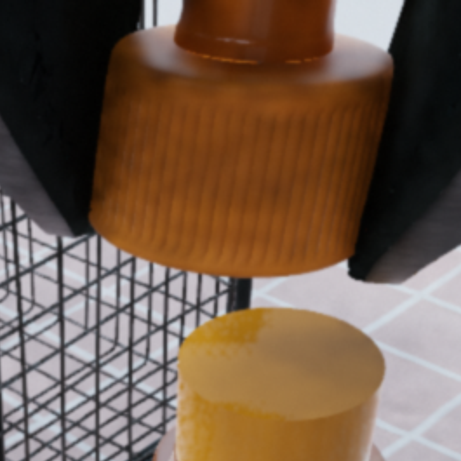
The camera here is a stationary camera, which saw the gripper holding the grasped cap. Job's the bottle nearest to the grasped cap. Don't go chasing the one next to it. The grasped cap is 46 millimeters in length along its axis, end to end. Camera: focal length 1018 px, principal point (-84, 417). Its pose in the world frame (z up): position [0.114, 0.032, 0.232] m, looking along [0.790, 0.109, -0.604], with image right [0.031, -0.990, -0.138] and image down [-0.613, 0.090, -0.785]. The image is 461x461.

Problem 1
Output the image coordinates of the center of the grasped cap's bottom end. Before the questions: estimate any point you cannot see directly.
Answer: (221, 222)

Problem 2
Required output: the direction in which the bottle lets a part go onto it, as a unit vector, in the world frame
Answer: [0.00, 0.00, -1.00]

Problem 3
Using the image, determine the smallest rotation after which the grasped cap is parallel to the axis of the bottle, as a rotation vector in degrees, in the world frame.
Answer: [-7, -5, 0]

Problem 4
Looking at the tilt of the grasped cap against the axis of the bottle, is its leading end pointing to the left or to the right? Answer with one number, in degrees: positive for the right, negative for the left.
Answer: -5.7

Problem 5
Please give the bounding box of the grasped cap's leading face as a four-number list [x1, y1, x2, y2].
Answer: [86, 176, 364, 279]

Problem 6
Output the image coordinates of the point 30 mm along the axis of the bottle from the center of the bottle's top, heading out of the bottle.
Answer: (298, 139)

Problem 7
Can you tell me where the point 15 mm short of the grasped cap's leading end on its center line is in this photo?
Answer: (242, 94)

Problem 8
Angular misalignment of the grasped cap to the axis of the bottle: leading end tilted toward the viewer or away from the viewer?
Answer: toward

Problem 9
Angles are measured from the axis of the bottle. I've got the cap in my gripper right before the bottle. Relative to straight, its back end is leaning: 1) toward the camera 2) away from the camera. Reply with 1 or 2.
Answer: 2

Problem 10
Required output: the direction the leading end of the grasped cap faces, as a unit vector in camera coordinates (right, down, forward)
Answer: [0.01, 0.84, 0.54]

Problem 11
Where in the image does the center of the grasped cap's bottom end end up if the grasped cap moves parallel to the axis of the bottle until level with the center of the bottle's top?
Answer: (215, 363)

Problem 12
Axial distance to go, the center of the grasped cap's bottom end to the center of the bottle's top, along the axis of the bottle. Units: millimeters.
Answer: 20 mm

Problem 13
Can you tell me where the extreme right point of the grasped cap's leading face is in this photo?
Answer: (364, 236)
